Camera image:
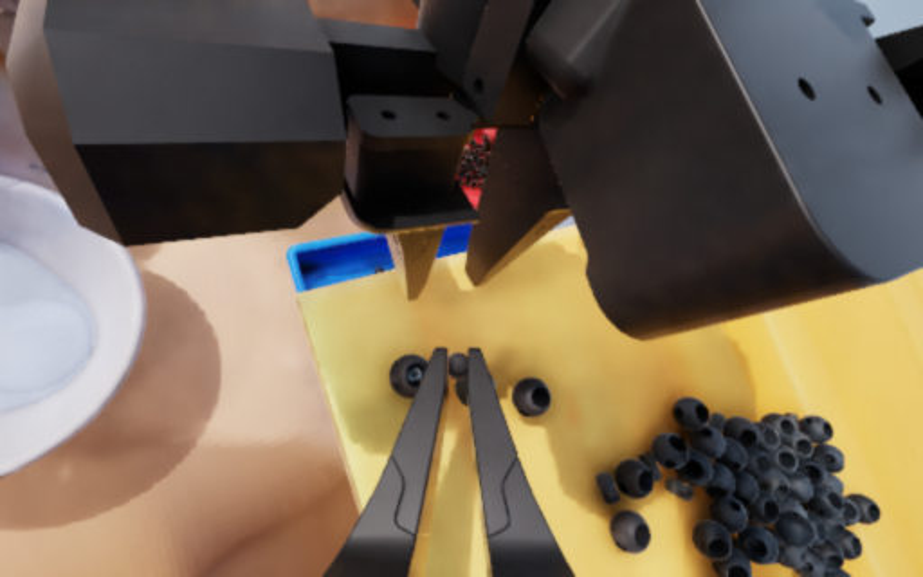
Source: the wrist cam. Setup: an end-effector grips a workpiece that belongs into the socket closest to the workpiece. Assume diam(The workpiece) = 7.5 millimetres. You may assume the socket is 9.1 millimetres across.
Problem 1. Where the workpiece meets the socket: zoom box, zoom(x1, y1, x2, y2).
zoom(360, 250, 550, 440)
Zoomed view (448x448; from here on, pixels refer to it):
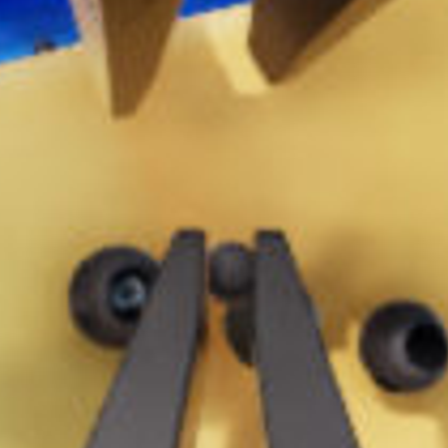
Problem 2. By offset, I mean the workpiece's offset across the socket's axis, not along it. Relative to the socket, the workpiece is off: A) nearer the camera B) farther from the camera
B
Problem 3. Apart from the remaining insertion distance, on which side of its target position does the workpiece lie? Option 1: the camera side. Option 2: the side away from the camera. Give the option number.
2
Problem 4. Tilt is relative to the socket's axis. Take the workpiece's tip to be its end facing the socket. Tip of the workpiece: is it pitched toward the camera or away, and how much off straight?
Away, 23°
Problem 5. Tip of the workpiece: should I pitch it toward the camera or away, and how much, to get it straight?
Toward, 23°
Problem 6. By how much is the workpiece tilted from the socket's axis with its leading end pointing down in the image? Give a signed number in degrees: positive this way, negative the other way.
10
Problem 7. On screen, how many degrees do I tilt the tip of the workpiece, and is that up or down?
10°, up
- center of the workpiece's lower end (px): (233, 283)
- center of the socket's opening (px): (133, 294)
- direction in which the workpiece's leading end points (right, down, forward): [0.02, 0.36, 0.93]
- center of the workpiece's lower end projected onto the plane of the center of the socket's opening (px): (181, 292)
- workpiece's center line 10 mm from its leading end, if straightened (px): (261, 278)
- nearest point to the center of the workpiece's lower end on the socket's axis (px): (179, 285)
